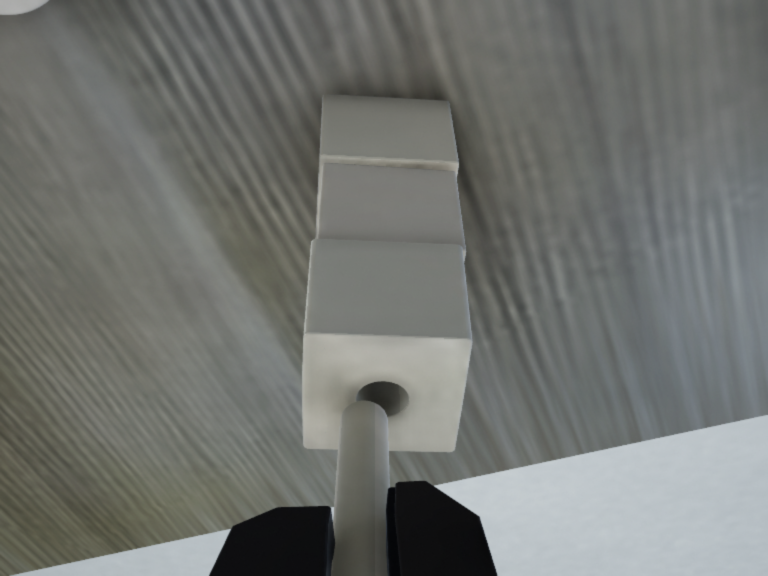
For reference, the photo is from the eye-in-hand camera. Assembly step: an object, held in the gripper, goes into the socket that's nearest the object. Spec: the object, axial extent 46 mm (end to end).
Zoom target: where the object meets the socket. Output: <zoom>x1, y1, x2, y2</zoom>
<zoom>240, 306, 510, 576</zoom>
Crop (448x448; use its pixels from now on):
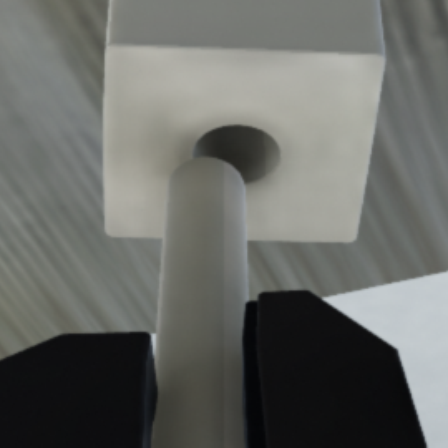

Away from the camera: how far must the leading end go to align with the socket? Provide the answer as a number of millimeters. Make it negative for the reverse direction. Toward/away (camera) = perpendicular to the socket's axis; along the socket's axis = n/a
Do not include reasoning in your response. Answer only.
-3.0

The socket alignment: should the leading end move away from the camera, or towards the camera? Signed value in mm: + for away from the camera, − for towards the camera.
-3.0

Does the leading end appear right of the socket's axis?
No

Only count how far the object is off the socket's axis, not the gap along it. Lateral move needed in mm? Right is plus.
3.4 mm

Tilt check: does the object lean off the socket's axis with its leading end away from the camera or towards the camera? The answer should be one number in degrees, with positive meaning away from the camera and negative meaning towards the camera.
18

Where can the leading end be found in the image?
[205, 189]

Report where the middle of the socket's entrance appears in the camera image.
[236, 155]

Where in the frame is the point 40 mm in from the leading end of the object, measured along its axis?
[200, 440]

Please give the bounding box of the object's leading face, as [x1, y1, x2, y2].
[165, 154, 245, 223]

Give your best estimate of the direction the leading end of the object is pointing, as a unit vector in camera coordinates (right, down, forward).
[-0.01, -0.39, 0.92]

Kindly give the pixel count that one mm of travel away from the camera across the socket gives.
6.2

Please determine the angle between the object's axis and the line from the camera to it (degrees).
31°

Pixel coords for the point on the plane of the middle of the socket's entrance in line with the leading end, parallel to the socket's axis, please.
[205, 174]
